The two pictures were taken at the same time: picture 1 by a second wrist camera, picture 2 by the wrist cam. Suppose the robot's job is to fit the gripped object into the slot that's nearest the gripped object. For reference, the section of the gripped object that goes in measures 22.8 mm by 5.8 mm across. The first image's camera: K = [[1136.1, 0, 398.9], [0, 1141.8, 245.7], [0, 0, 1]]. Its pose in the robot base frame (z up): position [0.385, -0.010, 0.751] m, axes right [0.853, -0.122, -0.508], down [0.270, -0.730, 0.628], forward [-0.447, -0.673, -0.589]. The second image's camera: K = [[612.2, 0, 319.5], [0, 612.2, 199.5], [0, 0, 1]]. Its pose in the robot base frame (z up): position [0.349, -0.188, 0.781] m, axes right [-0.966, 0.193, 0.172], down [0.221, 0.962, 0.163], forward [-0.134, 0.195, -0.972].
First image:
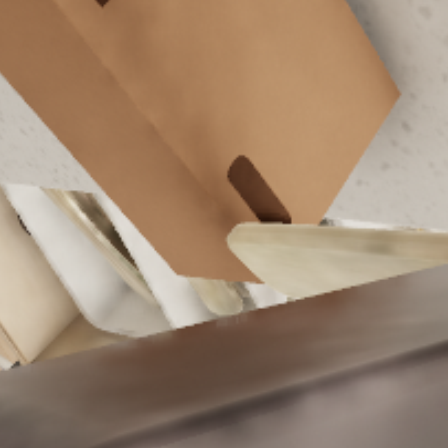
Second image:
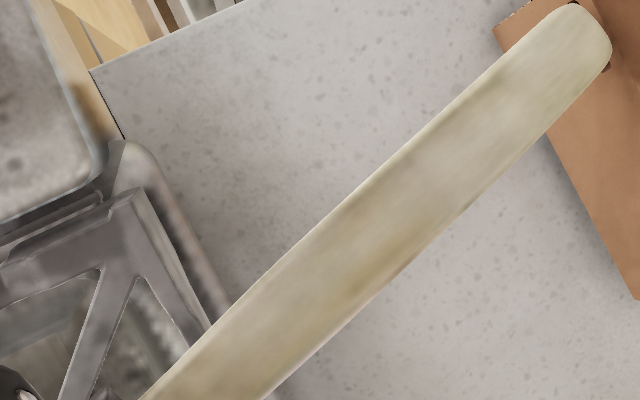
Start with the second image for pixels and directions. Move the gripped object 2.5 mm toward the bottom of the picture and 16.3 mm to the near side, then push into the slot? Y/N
No. That move goes the wrong way. Swing the gripped object's rear end 13° toward the top of the picture and 10° to the far side, pivoting on its leading end. Move the gripped object 2.5 mm toward the bottom of the picture and 16.3 mm to the far side. Then push it straight in.

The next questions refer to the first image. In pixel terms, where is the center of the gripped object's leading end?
[251, 258]

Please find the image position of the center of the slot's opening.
[260, 198]

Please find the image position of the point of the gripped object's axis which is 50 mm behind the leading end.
[370, 271]

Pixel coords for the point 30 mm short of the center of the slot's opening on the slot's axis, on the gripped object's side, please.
[353, 201]

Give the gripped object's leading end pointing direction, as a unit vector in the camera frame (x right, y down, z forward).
[-0.58, -0.04, 0.81]

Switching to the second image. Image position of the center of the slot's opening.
[587, 37]

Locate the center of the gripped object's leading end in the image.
[594, 23]

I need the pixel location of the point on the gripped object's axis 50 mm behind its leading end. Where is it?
[482, 131]

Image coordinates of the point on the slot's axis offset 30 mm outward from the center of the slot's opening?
[508, 81]

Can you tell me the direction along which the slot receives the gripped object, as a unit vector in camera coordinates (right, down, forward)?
[0.87, -0.49, 0.07]

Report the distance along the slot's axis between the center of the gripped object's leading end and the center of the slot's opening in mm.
6.3 mm

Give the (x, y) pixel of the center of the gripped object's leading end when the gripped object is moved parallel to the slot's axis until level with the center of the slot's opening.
[612, 13]

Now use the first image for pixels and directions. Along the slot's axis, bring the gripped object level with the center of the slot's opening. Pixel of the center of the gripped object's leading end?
[233, 257]
